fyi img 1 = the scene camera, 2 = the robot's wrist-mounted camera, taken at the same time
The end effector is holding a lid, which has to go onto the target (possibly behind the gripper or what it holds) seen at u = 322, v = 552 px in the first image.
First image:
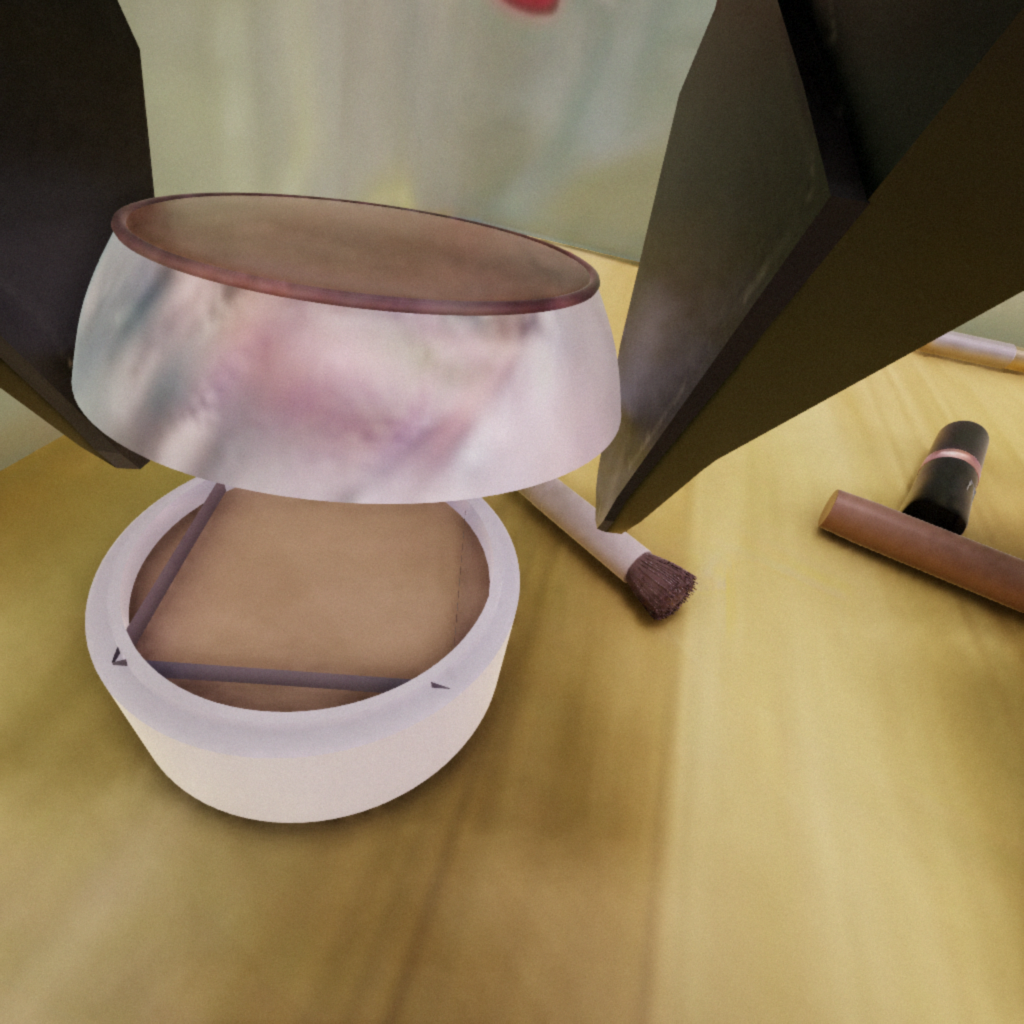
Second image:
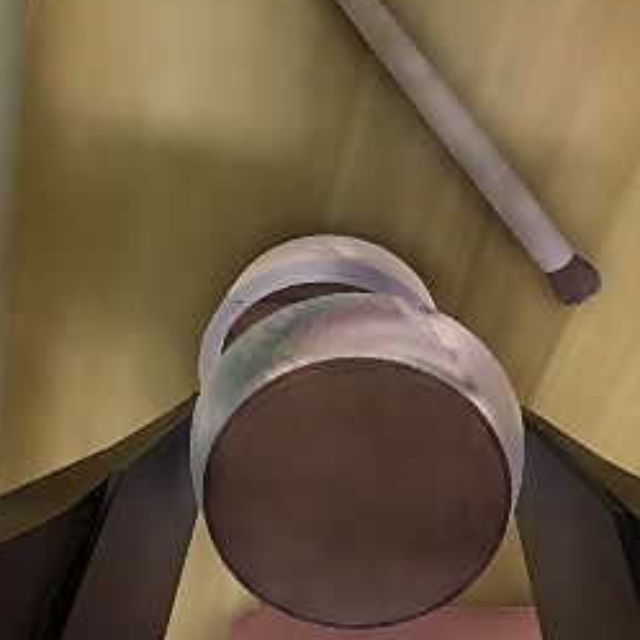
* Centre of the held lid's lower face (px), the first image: [377, 364]
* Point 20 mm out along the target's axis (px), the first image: [313, 467]
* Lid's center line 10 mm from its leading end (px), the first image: [378, 297]
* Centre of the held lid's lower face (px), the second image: [356, 453]
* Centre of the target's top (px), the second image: [325, 384]
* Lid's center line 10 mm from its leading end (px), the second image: [356, 479]
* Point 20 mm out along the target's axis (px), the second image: [320, 425]
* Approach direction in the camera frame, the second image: [0.01, -0.35, 0.94]
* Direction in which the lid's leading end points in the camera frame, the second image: [0.00, -0.23, 0.97]
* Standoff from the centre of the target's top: 37.3 mm
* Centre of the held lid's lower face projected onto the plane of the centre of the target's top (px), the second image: [358, 368]
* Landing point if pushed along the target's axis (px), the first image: [380, 538]
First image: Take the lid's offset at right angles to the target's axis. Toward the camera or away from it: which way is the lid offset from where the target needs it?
Away
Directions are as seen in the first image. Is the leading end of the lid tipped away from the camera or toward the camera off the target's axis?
Toward
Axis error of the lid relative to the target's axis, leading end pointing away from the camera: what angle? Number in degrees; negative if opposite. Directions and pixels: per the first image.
-7
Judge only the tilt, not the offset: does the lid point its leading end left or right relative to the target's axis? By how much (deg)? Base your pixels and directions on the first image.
2° left
